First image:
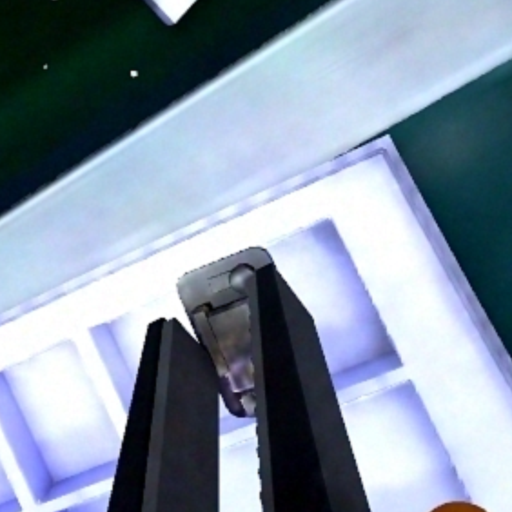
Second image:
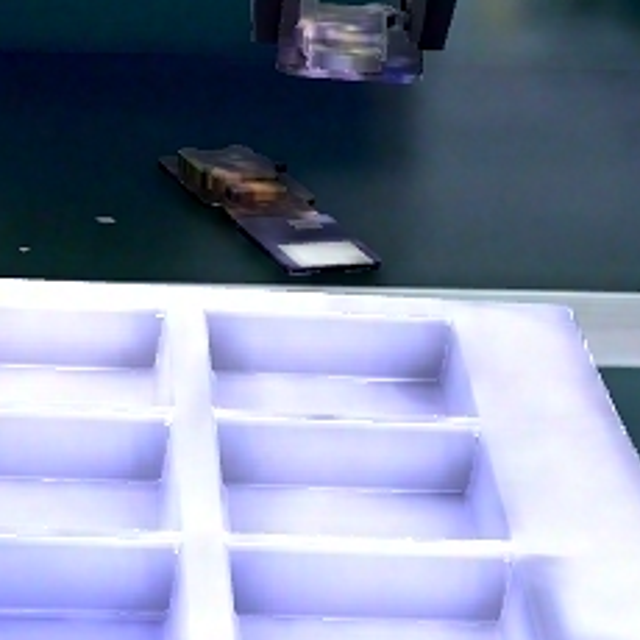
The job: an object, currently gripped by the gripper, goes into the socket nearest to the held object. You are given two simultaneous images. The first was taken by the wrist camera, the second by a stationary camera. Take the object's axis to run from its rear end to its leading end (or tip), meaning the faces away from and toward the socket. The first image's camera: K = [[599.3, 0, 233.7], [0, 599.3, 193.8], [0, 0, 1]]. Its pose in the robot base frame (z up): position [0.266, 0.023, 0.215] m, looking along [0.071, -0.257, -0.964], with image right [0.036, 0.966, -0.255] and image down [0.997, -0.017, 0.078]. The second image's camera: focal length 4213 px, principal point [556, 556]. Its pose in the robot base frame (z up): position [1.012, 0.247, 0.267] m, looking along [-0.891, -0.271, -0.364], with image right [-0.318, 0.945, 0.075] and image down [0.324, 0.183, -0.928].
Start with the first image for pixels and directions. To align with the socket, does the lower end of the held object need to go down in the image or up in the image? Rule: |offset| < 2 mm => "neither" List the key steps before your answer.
Leading end at [248, 332], socket at [302, 316]
Gap along the axis ≈ 55.7 mm
Pushed straight in, it lands at [286, 283]
Its miss has a component of 32.0 px up in the image
Scale that way ≈ 2.88 px/mm
Offset = 32.0 / 2.88 = 11.1 mm
=> down
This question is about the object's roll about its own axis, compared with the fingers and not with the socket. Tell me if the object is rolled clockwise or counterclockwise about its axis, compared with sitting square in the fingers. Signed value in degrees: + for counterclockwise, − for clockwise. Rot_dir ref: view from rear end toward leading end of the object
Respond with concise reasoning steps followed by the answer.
Across its leading end, its midline runs from [218, 259] to [279, 404]
Square in the fingers, that would run from [211, 262] to [286, 402]
So it's rolled about 5° clockwise
=> -5
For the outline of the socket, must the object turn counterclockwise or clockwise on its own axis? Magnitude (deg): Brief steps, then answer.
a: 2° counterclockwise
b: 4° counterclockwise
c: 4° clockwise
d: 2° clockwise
Across its leading end, its midline runs from [218, 259] to [279, 404]
Matched to the socket, that would run from [213, 261] to [283, 403]
So it's rolled about 4° clockwise
=> b
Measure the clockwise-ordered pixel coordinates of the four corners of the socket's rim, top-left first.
[208, 270], [329, 213], [404, 365], [277, 414]
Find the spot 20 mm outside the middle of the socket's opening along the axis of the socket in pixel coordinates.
[293, 334]
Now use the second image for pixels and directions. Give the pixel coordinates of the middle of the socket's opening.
[336, 360]
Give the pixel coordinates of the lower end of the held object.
[349, 48]
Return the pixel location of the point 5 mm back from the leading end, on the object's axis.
[351, 21]
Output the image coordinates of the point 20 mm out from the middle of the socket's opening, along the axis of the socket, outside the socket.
[342, 256]
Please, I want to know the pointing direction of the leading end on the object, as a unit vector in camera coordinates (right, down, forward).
[-0.09, 0.92, 0.39]
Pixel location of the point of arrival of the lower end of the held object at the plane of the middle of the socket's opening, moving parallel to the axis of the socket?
[332, 338]
